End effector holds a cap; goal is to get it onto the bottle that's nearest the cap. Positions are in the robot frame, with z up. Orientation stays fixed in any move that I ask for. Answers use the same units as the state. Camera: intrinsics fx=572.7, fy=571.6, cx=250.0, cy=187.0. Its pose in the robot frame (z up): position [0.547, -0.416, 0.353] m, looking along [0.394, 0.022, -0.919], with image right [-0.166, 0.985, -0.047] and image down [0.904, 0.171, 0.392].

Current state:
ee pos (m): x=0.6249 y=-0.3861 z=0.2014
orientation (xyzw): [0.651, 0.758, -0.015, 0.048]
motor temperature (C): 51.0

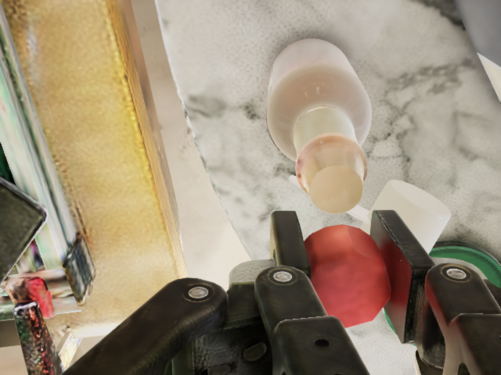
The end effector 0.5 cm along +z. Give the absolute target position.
x=0.6249 y=-0.3861 z=0.2064
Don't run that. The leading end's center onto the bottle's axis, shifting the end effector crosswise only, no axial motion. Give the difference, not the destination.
x=-0.0076 y=0.0014 z=0.0000
